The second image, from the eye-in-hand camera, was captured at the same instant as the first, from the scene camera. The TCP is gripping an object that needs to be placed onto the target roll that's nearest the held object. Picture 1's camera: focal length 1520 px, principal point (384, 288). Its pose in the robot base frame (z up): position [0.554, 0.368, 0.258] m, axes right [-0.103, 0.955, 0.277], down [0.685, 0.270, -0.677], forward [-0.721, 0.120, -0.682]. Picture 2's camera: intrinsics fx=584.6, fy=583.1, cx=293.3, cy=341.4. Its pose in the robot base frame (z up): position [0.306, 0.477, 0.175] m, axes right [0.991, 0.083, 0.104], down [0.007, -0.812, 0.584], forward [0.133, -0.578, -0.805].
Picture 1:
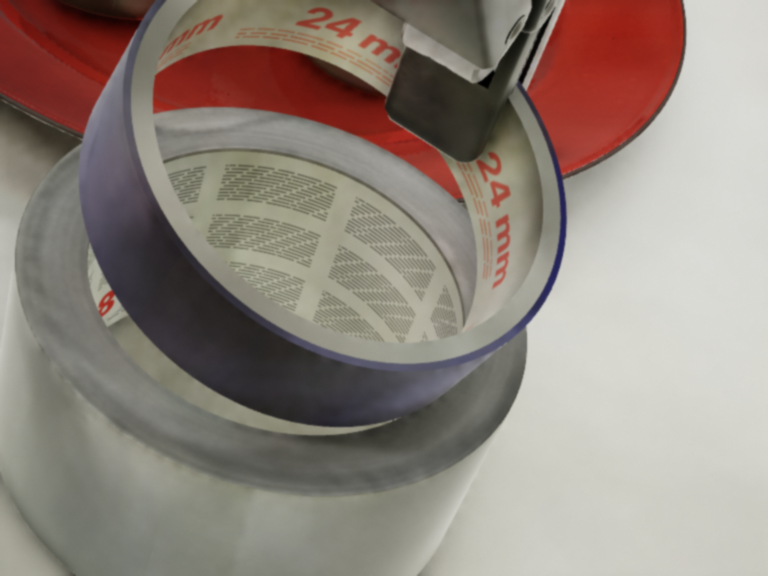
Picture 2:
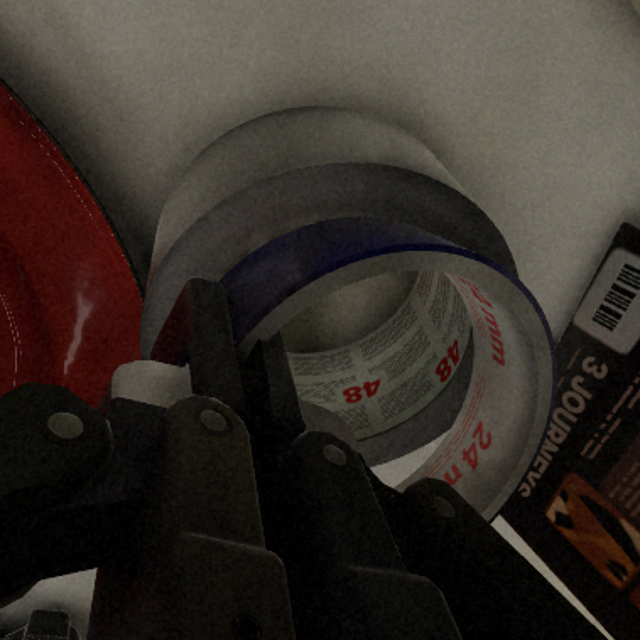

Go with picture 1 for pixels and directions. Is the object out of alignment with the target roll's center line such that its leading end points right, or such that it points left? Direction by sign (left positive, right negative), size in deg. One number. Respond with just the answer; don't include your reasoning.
+13

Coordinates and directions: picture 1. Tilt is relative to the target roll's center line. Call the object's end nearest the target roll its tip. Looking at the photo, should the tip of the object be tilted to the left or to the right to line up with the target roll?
To the right.

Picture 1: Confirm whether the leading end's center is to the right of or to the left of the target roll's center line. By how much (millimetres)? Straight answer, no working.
0.5 mm left

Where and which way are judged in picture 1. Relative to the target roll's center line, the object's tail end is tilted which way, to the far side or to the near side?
near side

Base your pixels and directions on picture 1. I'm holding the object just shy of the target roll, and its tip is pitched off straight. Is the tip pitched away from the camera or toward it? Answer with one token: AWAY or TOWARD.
AWAY

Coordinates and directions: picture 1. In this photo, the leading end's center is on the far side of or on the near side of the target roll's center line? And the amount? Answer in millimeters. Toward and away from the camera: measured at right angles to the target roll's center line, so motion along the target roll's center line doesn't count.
0.9 mm to the far side

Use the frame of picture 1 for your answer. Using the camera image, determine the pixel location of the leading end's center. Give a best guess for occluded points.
(301, 214)

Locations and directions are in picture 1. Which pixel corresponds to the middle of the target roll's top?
(282, 279)

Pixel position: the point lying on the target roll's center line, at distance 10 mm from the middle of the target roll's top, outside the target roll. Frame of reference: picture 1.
(294, 244)

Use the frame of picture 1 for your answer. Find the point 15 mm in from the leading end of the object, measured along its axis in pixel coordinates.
(335, 174)

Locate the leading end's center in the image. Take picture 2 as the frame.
(341, 390)

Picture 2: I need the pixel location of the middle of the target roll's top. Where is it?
(334, 348)

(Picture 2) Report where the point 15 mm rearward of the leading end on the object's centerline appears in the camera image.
(367, 420)

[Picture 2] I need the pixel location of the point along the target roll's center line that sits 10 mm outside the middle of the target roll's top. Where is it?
(340, 371)

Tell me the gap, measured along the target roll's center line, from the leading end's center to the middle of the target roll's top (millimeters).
17.2

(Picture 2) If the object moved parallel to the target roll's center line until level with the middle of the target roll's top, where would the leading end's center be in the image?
(331, 349)

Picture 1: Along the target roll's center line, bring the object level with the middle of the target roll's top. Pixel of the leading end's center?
(280, 276)
